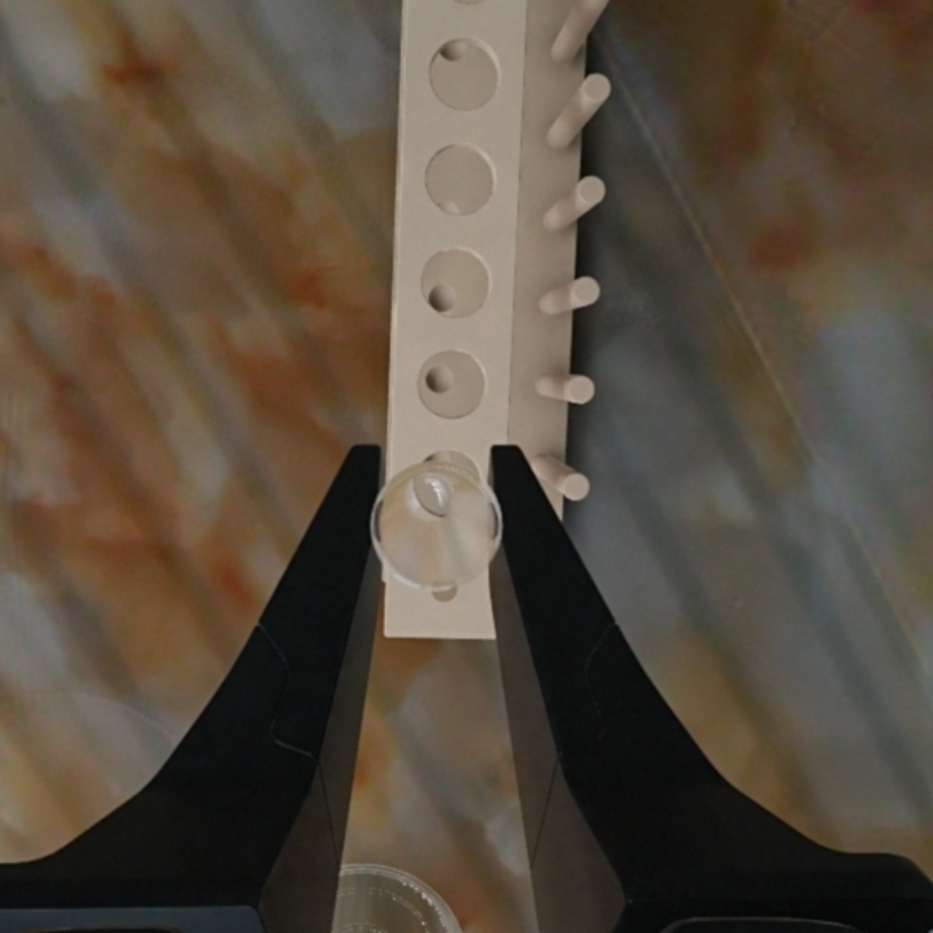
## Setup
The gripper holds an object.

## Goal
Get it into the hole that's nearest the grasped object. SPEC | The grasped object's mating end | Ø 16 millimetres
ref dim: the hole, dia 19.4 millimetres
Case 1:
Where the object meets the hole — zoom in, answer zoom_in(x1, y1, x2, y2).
zoom_in(350, 410, 530, 590)
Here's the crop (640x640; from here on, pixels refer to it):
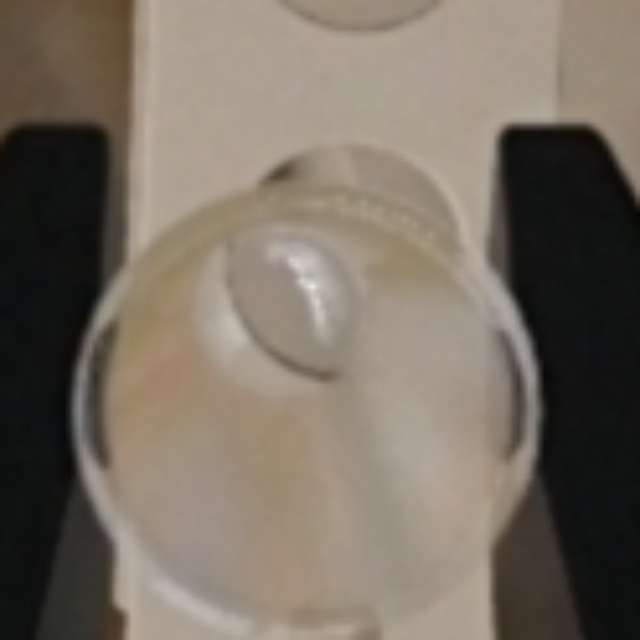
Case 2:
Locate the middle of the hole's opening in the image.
[348, 263]
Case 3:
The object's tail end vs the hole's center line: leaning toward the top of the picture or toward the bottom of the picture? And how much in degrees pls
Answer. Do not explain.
up, 6°
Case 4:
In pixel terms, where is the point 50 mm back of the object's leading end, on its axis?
[285, 323]
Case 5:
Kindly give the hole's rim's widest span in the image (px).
241 px
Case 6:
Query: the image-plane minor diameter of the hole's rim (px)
236 px
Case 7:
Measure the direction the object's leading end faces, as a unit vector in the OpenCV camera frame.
[-0.04, 0.01, 1.00]
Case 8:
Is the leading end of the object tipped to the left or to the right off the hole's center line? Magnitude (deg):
right, 2°
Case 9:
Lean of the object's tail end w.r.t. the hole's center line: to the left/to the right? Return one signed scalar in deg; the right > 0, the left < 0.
-2
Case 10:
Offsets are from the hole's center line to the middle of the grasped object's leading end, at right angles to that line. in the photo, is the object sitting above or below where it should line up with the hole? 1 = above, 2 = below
2
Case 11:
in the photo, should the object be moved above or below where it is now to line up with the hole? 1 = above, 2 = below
1
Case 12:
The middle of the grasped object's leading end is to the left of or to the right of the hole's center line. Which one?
left
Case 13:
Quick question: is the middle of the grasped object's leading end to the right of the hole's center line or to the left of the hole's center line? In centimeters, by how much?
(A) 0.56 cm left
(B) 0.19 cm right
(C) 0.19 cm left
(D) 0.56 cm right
A
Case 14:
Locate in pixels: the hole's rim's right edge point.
[468, 262]
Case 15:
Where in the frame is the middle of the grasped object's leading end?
[281, 308]
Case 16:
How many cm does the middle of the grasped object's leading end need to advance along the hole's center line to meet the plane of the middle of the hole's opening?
Hard to tell from nearly end-on: probably 0.00 to 2.00 cm. A side view would help.
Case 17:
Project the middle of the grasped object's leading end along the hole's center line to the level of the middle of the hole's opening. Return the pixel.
[279, 303]
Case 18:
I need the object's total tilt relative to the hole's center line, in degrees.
6°
